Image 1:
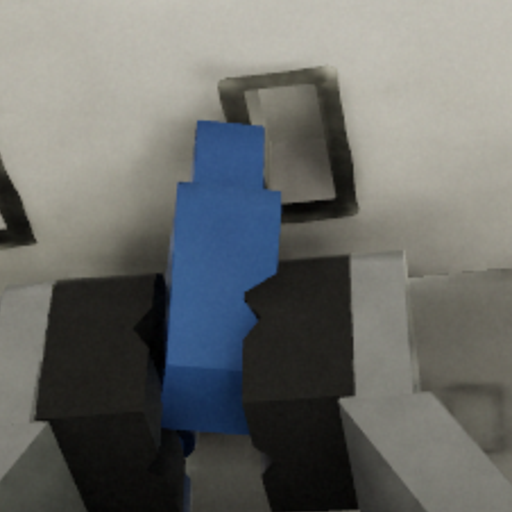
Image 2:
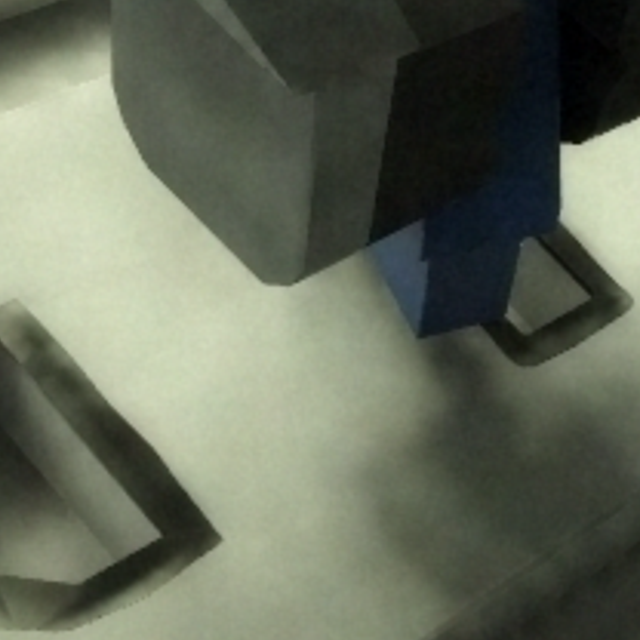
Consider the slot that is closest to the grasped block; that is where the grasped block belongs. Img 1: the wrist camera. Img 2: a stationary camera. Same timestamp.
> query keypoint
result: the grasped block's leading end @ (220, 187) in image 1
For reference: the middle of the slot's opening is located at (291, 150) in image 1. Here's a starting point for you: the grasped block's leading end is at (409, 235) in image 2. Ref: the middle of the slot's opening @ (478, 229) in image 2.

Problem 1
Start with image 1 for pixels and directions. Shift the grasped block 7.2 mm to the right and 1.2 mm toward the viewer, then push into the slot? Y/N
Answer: No. Tilt the grasped block's rear end 4.4° away from the viewer, pivoting on its leading end. Turn it 16.2° anticlockwise, as seen from its rear end. Then make that move, and slide it straight in.
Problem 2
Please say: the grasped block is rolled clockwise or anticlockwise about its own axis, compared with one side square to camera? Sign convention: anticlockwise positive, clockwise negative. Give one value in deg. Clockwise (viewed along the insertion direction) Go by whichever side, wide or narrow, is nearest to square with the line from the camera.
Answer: -4.6
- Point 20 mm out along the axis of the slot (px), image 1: (294, 312)
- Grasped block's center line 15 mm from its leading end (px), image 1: (216, 302)
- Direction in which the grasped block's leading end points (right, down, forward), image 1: [0.02, -0.70, 0.71]
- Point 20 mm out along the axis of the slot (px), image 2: (533, 41)
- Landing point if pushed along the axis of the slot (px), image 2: (400, 269)
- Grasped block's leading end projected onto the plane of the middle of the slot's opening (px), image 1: (221, 157)
